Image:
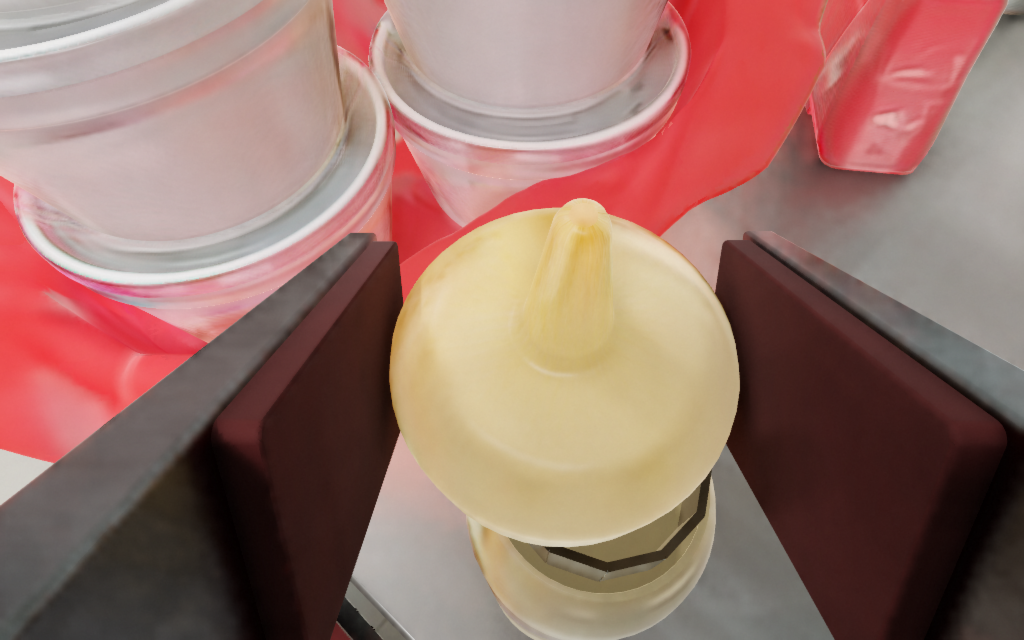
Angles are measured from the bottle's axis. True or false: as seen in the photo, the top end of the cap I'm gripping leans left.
False
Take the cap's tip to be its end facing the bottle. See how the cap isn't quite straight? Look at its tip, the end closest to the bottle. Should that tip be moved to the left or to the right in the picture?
Right
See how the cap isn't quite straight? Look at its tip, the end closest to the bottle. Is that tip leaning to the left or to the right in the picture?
Left
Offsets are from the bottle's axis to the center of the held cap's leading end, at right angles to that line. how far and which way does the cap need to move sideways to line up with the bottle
9.4 mm right
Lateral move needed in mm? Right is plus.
9.4 mm
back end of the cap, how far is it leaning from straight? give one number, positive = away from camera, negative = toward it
-6°
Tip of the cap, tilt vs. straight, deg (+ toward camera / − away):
-6°
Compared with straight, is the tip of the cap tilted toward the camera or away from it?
The tip is tilted 6° away from the camera.
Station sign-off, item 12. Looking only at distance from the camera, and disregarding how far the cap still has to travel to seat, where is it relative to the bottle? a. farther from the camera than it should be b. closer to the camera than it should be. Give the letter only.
a
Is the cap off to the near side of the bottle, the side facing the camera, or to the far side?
far
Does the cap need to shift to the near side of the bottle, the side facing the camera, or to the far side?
near
